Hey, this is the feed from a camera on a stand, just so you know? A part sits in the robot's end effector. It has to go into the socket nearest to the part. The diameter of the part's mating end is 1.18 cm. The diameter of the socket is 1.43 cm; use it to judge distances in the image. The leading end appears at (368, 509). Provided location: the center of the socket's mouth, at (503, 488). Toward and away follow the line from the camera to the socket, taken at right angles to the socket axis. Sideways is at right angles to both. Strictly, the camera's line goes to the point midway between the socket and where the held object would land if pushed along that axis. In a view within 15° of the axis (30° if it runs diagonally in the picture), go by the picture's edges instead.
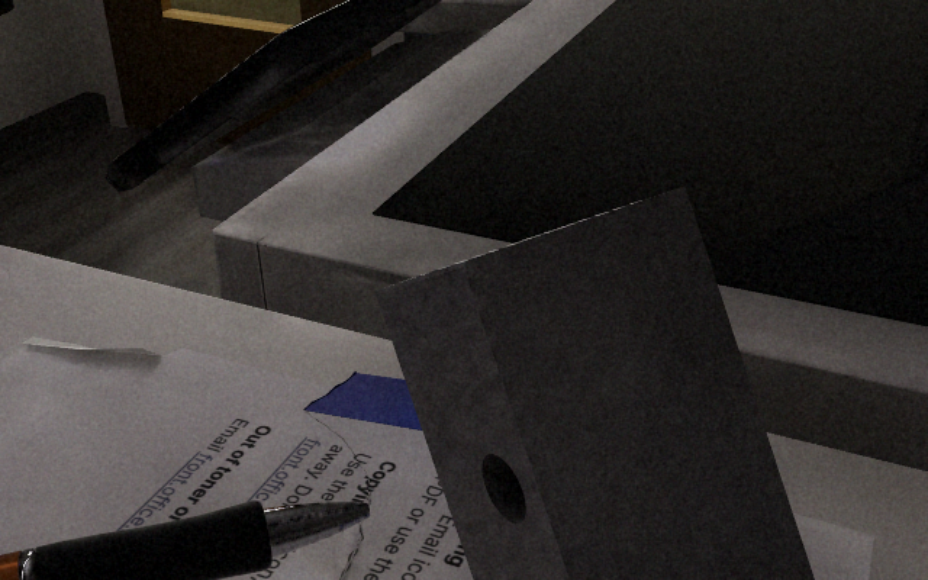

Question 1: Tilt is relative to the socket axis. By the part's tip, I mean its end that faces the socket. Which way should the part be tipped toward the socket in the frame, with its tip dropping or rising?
rising
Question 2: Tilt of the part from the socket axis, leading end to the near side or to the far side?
Near side
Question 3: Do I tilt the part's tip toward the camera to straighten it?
No.
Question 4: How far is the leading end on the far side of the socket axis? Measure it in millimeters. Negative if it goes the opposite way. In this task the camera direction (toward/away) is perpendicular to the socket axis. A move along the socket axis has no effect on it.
-5.1
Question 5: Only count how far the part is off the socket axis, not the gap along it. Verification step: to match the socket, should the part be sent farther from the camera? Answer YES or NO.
YES
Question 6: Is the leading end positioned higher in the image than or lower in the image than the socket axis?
Higher
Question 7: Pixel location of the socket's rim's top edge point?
(487, 454)
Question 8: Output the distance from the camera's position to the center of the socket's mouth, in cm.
19.0 cm
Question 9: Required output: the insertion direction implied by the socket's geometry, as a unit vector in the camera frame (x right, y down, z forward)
[0.83, -0.30, 0.48]
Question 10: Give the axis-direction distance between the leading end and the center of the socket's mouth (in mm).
28.0 mm
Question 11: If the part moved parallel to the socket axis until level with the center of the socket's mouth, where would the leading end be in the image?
(498, 449)
